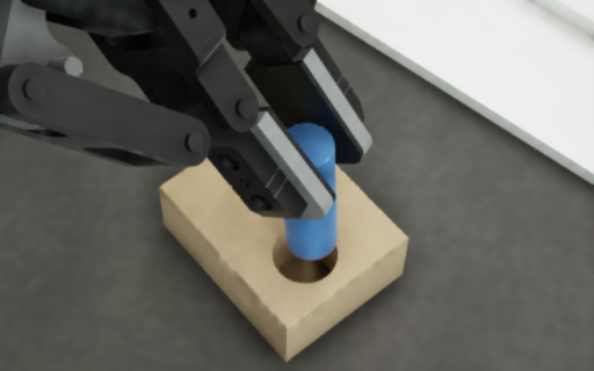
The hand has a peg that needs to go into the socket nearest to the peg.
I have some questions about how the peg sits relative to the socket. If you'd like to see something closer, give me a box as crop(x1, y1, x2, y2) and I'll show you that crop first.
crop(240, 131, 480, 371)
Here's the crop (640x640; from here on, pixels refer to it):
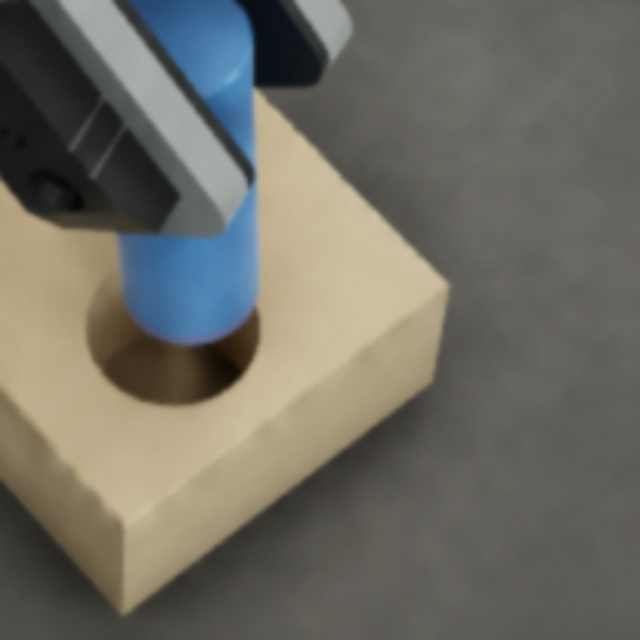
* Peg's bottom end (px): x=190, y=287
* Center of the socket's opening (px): x=172, y=327
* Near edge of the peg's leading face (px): x=187, y=347
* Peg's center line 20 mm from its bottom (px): x=184, y=193
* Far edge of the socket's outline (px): x=176, y=251
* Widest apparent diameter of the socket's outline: 175 px
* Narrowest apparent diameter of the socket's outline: 154 px
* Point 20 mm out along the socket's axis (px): x=176, y=241
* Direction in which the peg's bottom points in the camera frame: [0.04, 0.55, 0.83]
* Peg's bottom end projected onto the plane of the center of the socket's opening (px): x=189, y=298
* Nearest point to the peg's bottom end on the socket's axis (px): x=173, y=316
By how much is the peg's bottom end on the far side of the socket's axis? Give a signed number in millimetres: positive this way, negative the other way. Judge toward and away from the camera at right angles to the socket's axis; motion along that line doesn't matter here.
3.9
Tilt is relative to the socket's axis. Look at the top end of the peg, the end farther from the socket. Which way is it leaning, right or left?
Left
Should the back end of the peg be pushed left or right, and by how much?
Right, 3.4°
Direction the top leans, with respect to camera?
Away from the camera.
